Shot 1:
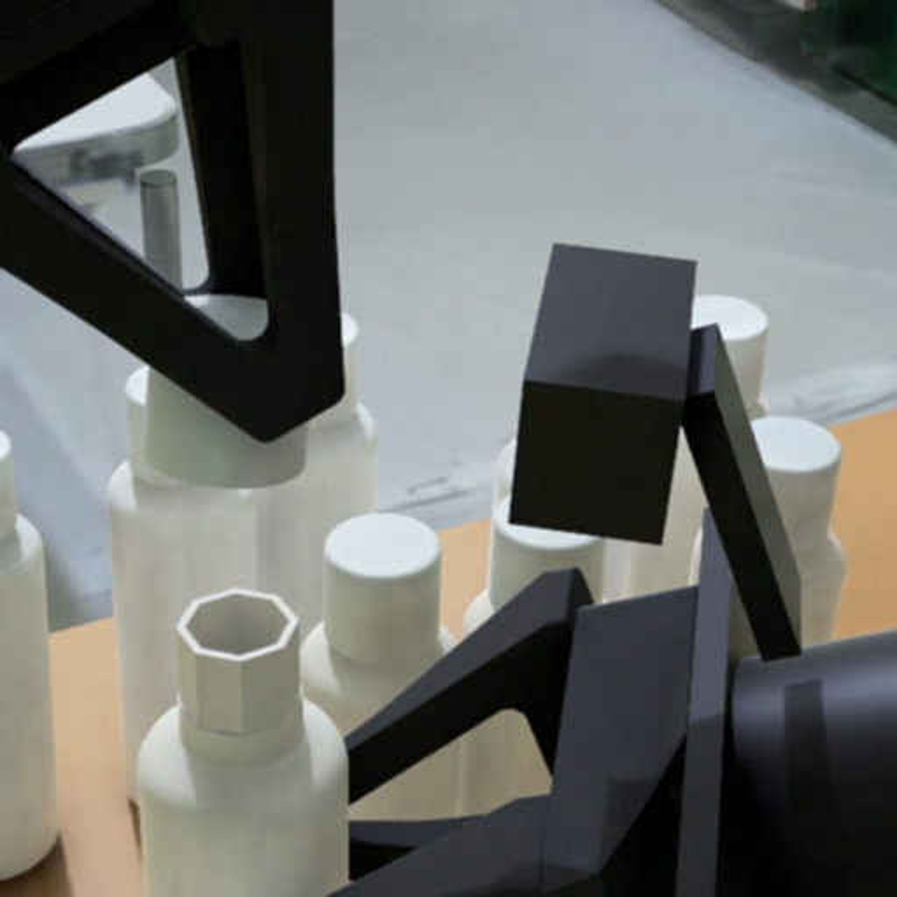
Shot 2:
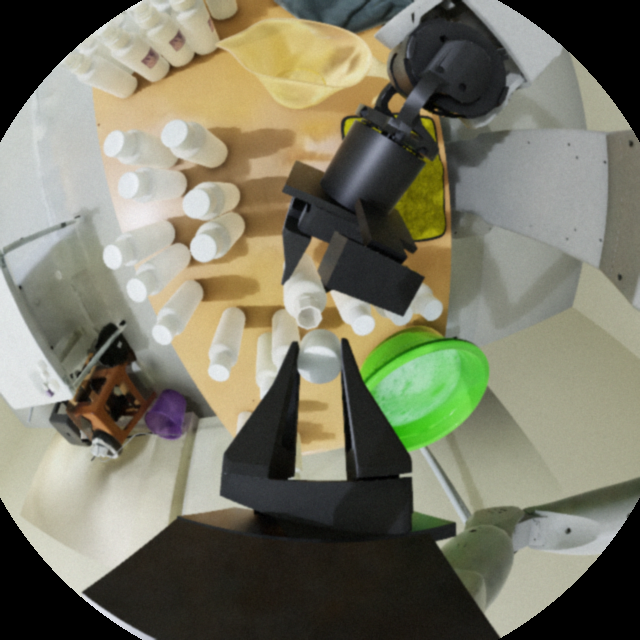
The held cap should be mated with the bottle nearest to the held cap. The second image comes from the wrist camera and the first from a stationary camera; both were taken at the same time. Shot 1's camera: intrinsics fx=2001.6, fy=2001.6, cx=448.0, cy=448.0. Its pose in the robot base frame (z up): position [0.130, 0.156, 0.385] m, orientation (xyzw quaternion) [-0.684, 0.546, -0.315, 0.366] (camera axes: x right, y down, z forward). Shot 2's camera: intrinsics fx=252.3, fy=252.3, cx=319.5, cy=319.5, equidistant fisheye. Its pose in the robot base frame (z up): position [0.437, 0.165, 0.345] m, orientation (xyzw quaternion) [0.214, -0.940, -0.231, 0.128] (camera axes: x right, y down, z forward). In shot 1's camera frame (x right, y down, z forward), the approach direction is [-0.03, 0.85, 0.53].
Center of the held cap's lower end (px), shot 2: x=320, y=347
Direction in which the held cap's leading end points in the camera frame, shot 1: [-0.11, 0.93, 0.34]
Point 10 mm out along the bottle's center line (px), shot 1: x=236, y=574
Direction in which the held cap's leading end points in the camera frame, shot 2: [0.04, -0.37, 0.93]

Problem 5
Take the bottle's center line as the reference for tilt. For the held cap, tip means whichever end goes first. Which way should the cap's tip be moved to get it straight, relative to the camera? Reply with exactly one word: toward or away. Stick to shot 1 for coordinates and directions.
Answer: away

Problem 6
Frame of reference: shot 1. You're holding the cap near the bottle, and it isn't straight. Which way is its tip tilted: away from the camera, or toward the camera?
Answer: toward

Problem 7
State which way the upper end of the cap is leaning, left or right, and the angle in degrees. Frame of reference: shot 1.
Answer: Right, 6 degrees

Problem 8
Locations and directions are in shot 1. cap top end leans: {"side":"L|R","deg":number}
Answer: {"side":"R","deg":6}
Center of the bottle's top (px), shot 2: x=309, y=317
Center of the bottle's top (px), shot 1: x=237, y=623
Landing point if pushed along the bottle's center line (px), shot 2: x=313, y=319

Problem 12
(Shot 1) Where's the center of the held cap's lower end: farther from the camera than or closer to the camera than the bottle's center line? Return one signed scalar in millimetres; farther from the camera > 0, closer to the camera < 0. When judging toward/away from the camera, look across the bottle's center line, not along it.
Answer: -4

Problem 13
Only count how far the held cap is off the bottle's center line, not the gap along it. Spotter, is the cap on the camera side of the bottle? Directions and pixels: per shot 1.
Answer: Yes

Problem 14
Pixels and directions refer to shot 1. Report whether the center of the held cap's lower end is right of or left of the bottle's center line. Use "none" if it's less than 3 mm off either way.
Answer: none

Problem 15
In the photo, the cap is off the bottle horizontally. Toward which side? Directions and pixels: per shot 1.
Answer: The left side
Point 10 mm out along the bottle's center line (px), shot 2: x=310, y=324
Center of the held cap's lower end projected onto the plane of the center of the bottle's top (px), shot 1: x=230, y=638
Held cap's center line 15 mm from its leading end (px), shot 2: x=319, y=359
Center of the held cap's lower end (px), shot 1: x=223, y=459

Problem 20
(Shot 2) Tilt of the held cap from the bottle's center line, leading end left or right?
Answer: Right

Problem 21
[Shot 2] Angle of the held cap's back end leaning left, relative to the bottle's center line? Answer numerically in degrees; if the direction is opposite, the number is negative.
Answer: +9

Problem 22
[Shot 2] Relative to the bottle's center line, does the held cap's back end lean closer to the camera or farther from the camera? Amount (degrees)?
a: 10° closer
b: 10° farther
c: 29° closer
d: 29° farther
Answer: a

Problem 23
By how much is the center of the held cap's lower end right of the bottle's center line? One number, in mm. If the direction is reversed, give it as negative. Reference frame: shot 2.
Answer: +3
